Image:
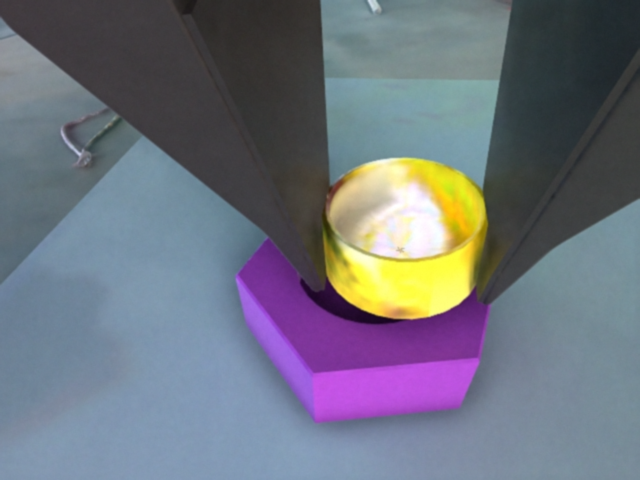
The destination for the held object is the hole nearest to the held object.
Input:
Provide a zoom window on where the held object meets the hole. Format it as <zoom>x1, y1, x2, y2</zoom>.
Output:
<zoom>200, 100, 560, 460</zoom>
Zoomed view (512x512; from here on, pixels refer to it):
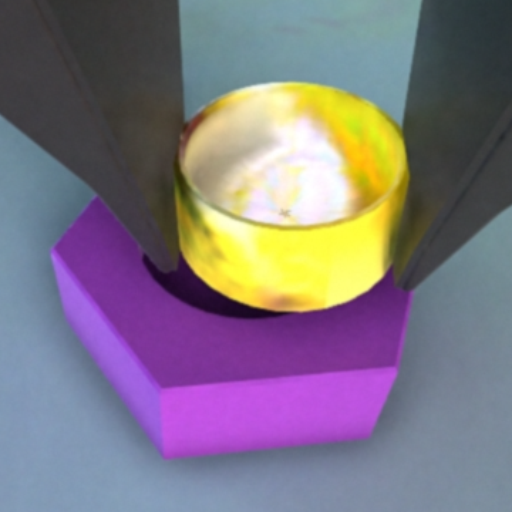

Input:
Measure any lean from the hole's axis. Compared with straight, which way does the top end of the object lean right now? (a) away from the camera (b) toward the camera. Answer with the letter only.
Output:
b

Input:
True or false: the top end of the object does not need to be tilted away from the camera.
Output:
False

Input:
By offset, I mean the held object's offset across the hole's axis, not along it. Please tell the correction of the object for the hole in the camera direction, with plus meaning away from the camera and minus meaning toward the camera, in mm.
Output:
+2 mm

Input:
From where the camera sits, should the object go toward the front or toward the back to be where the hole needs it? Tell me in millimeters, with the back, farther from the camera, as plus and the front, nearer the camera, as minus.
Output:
+2 mm

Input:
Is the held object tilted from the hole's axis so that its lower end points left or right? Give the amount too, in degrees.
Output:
4° right

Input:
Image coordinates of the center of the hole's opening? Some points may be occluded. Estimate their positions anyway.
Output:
(242, 232)

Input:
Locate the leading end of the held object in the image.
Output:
(284, 224)

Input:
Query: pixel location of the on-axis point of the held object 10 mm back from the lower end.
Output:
(286, 183)

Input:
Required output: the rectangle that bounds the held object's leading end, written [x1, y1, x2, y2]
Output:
[176, 154, 397, 315]

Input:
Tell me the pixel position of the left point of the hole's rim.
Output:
(139, 219)

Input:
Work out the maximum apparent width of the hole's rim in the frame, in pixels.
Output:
214

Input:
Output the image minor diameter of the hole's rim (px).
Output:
150

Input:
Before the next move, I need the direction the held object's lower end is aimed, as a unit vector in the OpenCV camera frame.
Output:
[0.10, 0.71, 0.70]

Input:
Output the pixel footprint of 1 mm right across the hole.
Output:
5.3

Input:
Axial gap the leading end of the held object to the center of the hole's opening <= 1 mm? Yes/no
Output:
no

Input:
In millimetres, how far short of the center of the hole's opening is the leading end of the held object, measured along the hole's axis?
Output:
6 mm

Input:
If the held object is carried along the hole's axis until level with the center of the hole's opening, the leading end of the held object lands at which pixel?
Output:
(280, 246)

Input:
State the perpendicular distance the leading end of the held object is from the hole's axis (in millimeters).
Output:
8
